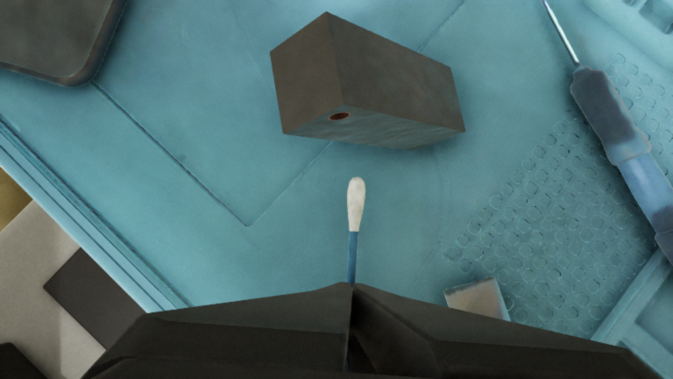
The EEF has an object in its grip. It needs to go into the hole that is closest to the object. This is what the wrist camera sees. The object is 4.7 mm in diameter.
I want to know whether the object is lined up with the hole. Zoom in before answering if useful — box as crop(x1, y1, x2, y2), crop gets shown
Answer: crop(230, 70, 450, 290)
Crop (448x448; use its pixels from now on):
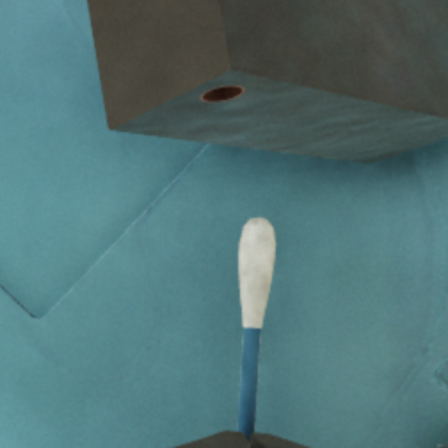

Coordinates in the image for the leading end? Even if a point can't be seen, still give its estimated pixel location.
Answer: (259, 217)

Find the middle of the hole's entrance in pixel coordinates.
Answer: (222, 94)

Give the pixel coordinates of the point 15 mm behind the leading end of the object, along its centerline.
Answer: (251, 332)

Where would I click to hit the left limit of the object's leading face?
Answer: (243, 216)

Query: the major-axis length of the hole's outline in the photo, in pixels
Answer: 40

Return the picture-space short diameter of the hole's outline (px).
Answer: 13

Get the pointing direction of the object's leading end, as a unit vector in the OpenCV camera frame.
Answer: [0.07, -0.98, 0.17]

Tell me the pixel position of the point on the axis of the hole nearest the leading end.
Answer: (246, 222)

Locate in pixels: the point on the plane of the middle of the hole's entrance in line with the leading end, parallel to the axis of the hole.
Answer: (234, 86)

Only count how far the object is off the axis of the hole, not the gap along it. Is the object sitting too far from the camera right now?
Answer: No

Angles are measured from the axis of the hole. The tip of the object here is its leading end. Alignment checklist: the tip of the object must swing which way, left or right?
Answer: left

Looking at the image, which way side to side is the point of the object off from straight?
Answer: Right

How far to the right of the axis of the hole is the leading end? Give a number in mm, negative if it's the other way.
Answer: 2

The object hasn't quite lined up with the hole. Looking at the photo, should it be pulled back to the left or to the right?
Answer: It should be pulled back to the left.
